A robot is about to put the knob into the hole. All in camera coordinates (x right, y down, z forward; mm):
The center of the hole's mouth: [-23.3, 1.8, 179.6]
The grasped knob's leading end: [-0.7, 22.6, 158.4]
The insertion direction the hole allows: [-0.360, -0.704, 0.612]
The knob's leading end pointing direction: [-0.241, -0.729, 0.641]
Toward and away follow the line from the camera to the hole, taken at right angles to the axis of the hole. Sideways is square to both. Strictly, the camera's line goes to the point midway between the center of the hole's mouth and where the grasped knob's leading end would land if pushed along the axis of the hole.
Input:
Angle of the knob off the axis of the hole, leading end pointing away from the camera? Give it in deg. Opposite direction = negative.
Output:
2

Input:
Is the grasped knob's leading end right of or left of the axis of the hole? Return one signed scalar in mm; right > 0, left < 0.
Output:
11

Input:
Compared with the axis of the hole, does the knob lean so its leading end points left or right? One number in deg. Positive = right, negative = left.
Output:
7
